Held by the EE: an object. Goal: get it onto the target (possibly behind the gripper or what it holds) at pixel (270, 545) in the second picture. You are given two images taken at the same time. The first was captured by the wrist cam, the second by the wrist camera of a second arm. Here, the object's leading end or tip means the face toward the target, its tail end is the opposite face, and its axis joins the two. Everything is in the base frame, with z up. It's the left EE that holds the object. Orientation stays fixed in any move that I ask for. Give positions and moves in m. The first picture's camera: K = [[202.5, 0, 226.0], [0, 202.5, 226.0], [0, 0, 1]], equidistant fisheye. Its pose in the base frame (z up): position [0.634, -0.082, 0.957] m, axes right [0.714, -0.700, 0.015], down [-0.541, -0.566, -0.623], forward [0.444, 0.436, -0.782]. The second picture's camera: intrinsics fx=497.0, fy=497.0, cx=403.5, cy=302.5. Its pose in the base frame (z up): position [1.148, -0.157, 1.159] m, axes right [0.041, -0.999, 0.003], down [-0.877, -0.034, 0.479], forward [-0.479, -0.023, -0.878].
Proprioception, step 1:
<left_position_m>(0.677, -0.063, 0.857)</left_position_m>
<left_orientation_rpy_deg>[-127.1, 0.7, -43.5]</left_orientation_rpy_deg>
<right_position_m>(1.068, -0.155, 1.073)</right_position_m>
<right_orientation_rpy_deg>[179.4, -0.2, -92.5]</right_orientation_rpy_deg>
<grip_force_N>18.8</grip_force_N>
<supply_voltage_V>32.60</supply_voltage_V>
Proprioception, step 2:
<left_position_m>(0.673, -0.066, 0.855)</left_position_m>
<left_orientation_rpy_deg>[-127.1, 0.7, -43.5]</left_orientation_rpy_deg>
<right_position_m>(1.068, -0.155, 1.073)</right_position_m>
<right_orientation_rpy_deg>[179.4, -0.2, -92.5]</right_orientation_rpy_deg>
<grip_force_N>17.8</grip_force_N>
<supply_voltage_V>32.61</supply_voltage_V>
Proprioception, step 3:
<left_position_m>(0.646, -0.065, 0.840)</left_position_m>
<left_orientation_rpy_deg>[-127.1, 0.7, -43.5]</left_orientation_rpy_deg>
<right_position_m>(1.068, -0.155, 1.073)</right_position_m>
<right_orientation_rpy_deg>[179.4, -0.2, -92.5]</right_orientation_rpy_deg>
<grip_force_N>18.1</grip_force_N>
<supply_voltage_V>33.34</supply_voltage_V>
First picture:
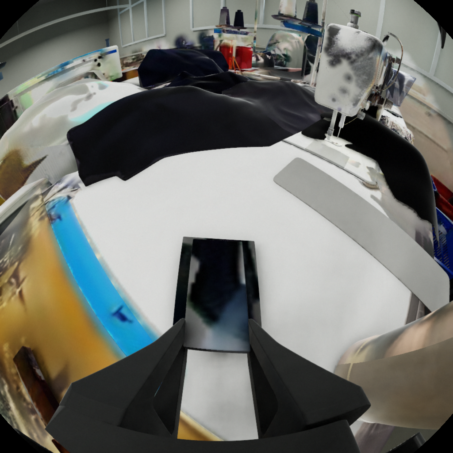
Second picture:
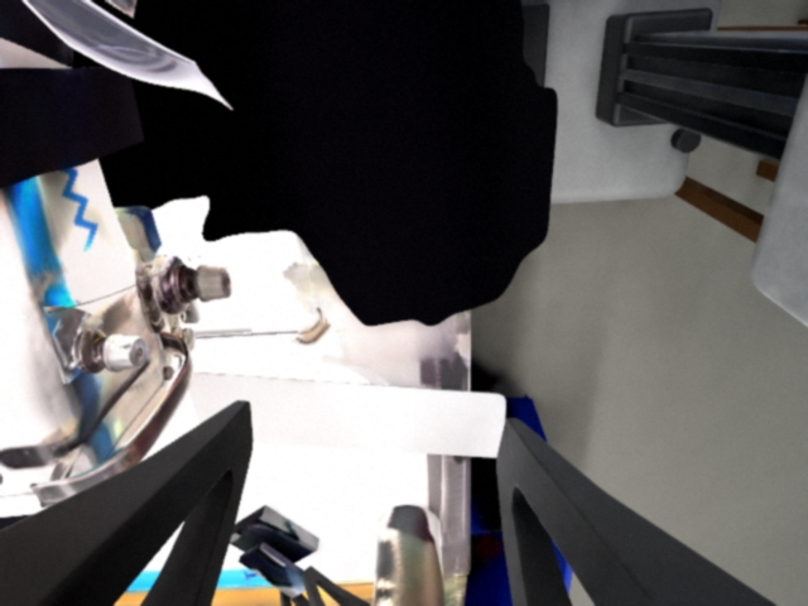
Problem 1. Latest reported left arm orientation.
[-127.1, 0.7, -43.5]
